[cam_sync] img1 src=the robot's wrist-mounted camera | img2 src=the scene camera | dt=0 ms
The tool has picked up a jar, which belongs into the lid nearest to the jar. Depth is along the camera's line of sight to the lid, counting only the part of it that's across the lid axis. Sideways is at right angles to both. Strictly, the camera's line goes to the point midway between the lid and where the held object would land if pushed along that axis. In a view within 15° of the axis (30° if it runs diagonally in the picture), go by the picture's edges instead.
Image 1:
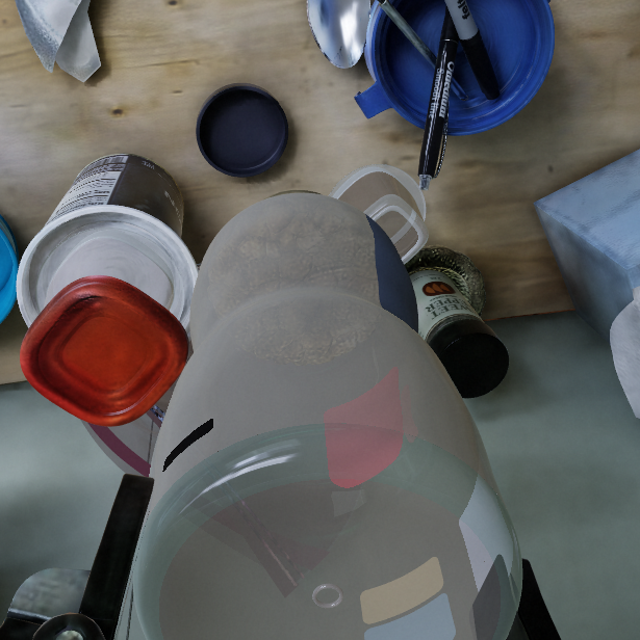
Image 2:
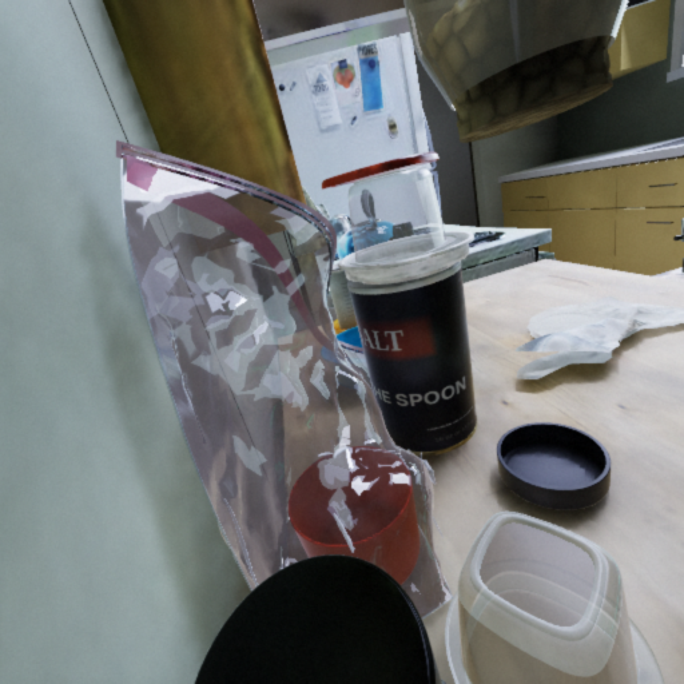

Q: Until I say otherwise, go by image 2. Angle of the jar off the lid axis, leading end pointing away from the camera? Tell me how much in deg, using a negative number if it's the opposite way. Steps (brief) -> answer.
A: If it were straight, the jar would be seen about 93° from end-on
It's seen about 97° from end-on
Its rear end leans 97 - 93 = 4° further from the camera, so its leading end points nearer to the camera
So: -4
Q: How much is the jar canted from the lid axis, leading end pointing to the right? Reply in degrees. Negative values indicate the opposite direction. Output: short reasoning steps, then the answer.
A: Leading end at (529, 117)
30 mm back along its center line: (519, 35)
If it were straight, that would be at (524, 31)
The difference has a component of 6.0 px to the left
At about 3.04 px/mm, that's 6.0 / 3.04 = 2.0 mm
Its rear end leans asin(2.0 / 30) = 4° that way, so its leading end points to the right
So: 4
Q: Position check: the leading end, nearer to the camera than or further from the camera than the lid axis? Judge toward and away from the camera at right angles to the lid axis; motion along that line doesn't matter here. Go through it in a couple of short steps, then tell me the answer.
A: Image 2: leading end at (529, 117), lid at (549, 452)
Image 1: leading end at (296, 250), lid at (242, 132)
Let g be the gap along the axis, d the offset away from image 2's camera, and s the offset to the right in image 2
s ≈ -2.3 mm
In image 2 it looks 135.9 mm out along the axis: 0.76 g + 0.65 d = 135.9
In image 1 it looks 56.0 mm out along the axis: 0.22 g - 0.65 d - 0.73 s = 56.0
Solving: g = 194.1 mm, d = -17.9 mm
So: Nearer
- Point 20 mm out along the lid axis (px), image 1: (244, 139)
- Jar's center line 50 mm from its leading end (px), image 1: (300, 300)
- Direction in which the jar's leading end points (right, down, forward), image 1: [-0.01, -0.38, 0.93]
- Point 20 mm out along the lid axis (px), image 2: (548, 427)
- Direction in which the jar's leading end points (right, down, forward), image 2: [0.27, 0.92, 0.28]
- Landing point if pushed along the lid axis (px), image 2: (546, 472)
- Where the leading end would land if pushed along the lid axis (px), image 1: (264, 148)
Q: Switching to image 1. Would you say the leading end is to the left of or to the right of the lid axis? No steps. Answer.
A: Right
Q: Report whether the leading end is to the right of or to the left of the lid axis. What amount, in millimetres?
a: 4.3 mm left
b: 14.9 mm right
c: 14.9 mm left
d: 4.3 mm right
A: b
